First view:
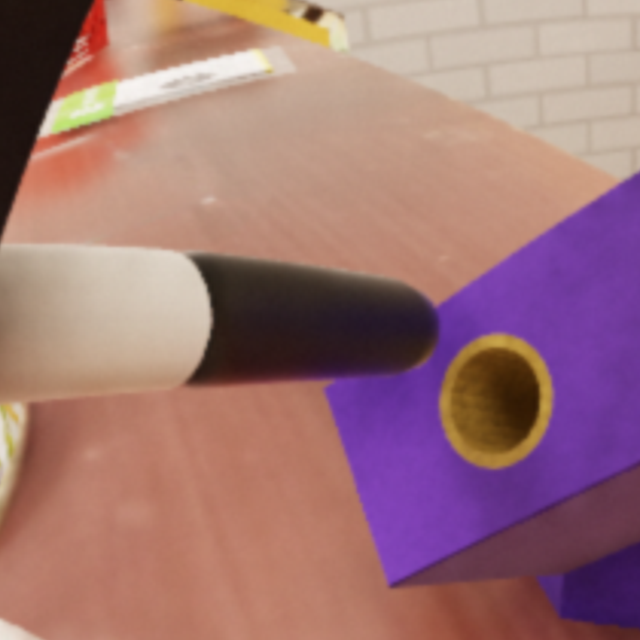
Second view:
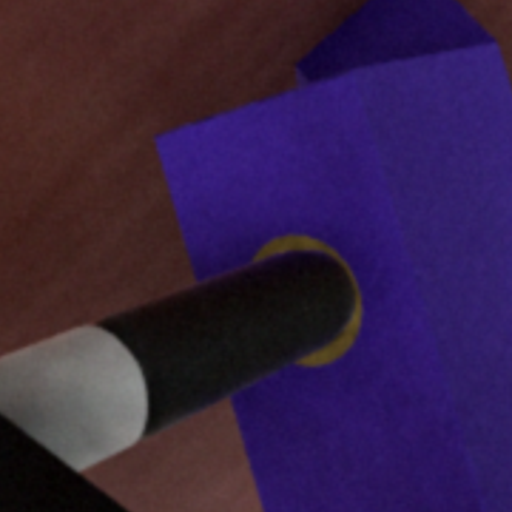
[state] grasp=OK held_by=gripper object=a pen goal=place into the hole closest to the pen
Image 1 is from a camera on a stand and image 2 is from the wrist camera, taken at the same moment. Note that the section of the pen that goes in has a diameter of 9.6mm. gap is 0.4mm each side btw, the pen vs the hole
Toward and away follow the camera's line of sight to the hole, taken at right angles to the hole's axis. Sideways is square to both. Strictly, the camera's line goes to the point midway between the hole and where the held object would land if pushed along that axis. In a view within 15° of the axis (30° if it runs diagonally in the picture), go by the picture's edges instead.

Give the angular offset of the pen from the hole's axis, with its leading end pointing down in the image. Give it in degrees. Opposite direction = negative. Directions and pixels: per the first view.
-6

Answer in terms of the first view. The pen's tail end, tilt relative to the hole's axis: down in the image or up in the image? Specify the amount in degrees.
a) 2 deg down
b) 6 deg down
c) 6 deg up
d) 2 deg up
b
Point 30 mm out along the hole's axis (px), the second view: (120, 380)
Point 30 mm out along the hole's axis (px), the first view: (248, 360)
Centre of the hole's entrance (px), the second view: (301, 300)
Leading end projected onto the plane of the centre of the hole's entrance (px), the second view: (363, 272)
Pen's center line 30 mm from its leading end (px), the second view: (93, 391)
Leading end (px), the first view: (410, 328)
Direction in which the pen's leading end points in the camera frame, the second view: [0.69, -0.17, 0.70]
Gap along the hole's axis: 7.2 mm

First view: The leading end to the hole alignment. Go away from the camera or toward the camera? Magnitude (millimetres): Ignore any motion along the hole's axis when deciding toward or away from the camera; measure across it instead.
Toward, 5.7 mm

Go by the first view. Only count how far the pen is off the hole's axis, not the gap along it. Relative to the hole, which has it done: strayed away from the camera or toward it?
away

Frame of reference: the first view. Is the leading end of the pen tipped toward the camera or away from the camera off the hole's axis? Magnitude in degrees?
Away, 7 deg

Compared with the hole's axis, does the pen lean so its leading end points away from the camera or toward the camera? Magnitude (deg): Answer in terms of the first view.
Away, 7 deg
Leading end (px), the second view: (326, 288)
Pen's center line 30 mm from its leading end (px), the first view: (153, 320)
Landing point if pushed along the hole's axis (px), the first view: (458, 340)
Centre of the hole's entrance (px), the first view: (493, 400)

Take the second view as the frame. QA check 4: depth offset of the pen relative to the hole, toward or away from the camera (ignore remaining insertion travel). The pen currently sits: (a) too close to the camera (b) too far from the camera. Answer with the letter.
a

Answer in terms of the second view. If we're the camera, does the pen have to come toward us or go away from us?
away from us
